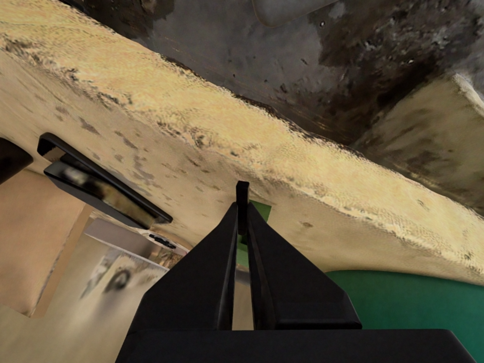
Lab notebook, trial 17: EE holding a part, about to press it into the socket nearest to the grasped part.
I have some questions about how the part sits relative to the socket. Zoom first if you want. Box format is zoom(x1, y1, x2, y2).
zoom(190, 170, 290, 270)
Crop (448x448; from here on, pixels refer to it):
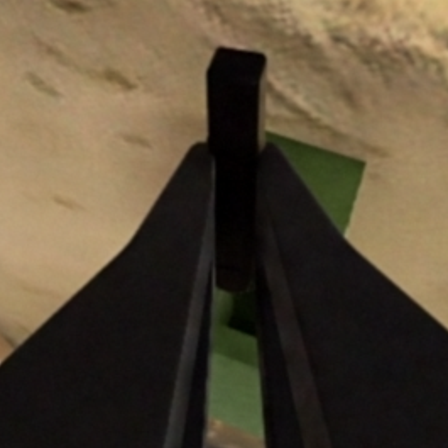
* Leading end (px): (236, 276)
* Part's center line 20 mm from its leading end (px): (236, 198)
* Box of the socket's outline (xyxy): [209, 260, 297, 345]
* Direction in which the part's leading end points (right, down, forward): [0.00, 0.76, 0.65]
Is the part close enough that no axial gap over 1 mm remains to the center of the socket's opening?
No
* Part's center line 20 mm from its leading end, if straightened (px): (238, 223)
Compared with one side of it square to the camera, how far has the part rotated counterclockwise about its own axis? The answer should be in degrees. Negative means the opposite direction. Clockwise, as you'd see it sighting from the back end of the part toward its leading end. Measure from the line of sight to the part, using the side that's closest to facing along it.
-14
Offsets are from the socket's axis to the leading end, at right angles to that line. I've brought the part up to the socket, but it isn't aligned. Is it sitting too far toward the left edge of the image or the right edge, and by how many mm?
The left edge, 3 mm
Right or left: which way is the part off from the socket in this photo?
It's off to the left.
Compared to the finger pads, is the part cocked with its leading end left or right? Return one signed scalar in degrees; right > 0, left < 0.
1
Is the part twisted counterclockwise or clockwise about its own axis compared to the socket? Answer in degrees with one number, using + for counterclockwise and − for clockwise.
6
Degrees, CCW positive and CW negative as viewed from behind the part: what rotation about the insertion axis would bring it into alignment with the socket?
-6°
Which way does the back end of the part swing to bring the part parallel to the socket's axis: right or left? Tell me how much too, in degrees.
1 degree right
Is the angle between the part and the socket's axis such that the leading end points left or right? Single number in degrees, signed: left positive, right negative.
-1
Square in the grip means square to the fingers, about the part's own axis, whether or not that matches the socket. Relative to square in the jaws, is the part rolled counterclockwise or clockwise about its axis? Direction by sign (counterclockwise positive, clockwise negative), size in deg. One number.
-15
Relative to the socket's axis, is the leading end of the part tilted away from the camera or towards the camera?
Towards
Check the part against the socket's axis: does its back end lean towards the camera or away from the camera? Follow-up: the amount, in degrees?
12 degrees away
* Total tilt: 12 degrees
